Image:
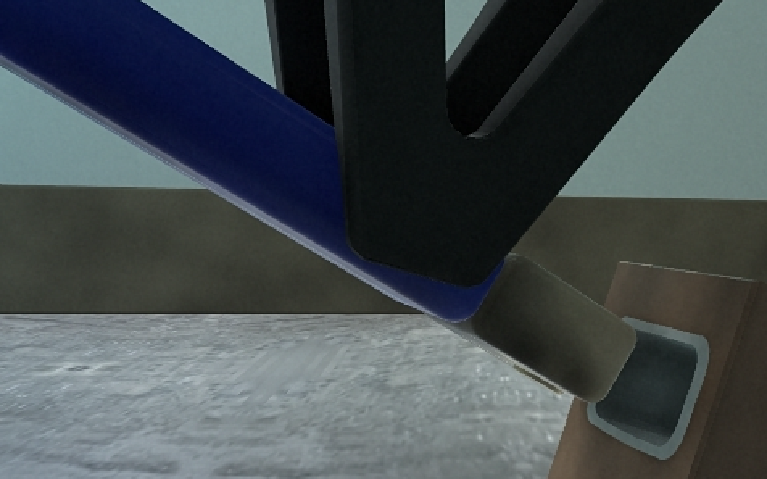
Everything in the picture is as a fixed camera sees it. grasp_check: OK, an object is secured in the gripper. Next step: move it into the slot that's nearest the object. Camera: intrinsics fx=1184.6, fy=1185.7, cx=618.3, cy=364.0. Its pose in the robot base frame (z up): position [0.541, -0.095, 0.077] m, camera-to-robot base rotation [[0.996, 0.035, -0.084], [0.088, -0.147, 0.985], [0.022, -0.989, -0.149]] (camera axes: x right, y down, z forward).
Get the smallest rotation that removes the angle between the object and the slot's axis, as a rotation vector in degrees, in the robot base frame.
[4, -12, -5]

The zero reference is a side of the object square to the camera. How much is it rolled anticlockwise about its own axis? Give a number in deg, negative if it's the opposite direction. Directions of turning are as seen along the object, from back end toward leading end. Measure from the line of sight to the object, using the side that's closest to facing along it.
+5.0

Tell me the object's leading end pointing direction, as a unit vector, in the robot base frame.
[0.72, 0.46, -0.52]

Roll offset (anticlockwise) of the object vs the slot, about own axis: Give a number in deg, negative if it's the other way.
+0.6

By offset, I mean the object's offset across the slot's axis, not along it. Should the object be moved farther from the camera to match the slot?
No

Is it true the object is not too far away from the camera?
No

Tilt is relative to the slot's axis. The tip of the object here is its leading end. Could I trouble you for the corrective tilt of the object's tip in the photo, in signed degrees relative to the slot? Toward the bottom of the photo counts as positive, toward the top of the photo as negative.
-12.4°

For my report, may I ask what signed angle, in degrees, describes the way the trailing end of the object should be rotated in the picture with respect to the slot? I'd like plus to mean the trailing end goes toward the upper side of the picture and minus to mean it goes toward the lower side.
-12.4°

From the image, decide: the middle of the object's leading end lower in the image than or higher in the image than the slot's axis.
higher

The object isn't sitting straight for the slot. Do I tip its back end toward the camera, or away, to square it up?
Away

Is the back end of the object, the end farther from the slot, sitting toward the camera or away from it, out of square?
Toward the camera

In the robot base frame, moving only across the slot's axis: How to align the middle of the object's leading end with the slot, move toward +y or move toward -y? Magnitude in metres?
0.008 m -y

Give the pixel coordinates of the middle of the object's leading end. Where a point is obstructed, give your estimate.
[583, 359]

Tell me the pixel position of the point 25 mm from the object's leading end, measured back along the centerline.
[417, 256]

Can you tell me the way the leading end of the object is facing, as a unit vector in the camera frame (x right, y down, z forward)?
[0.75, 0.47, 0.47]

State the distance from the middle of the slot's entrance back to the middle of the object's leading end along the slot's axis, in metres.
0.005

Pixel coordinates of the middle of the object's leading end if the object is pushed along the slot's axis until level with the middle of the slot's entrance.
[617, 370]

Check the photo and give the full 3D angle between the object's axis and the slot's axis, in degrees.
13.9
